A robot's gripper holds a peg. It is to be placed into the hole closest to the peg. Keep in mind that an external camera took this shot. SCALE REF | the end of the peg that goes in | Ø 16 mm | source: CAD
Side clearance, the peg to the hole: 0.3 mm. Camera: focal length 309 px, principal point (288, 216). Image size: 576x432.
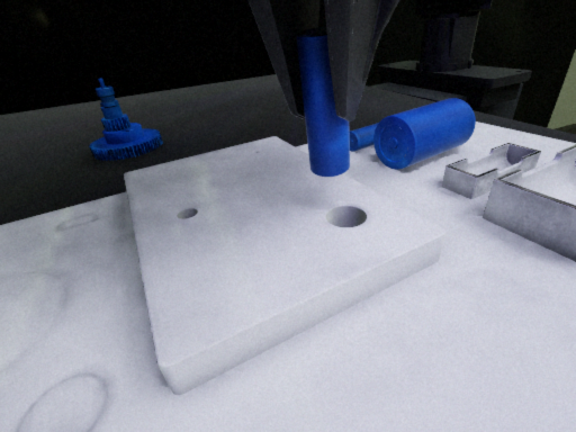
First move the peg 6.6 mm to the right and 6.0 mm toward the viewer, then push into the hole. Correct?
No. Tilt the peg's tail end 2 degrees to the right and 5 degrees away from the viewer, pivoting on its bottom. Then make that move, and guide it straight in.
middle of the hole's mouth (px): (345, 215)
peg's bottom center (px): (330, 167)
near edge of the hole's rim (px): (346, 227)
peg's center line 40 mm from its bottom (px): (323, 60)
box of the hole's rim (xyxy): [325, 205, 366, 227]
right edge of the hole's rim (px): (366, 215)
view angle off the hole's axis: 57 degrees
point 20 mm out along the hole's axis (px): (346, 172)
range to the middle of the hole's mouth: 13.3 cm
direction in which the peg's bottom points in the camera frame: [0.13, 0.79, 0.60]
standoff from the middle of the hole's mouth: 19.5 mm
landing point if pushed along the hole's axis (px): (330, 208)
